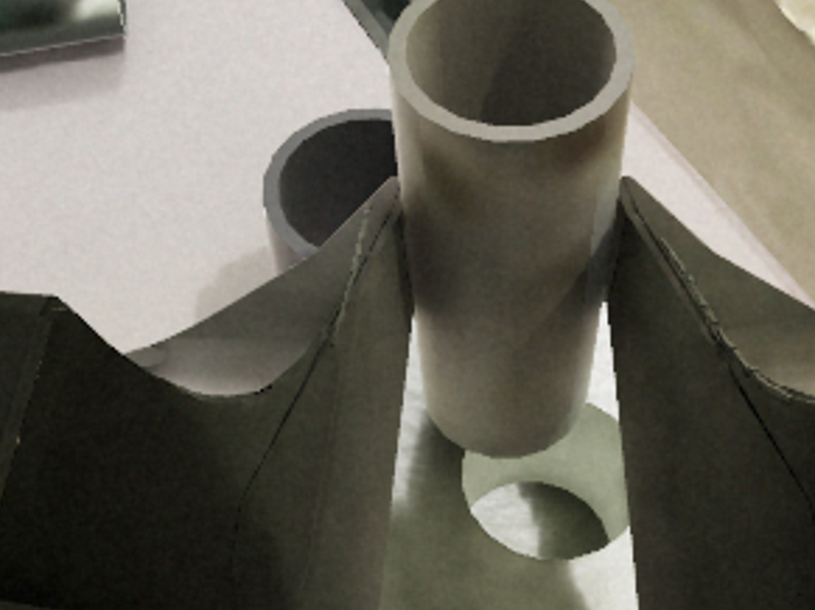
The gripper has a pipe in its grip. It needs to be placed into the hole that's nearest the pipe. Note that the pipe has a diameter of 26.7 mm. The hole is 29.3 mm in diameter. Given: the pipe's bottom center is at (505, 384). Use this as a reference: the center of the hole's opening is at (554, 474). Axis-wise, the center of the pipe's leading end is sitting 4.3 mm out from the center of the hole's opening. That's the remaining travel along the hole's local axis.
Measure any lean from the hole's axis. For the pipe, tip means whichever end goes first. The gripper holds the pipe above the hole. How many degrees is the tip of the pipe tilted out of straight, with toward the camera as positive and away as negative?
-2°
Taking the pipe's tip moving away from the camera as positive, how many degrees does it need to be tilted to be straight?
-2°
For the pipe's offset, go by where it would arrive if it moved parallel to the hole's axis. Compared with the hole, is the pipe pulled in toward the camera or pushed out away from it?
Pushed out
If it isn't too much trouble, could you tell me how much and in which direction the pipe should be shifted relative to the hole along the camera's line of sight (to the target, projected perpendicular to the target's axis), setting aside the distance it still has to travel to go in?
12.4 mm toward the camera
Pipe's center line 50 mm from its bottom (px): (509, 195)
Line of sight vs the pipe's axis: 28°
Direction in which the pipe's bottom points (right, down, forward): [0.03, 0.70, 0.71]
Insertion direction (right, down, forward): [-0.03, 0.71, 0.70]
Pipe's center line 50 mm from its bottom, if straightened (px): (534, 191)
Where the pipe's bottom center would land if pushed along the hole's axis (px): (503, 396)
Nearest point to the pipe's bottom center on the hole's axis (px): (557, 463)
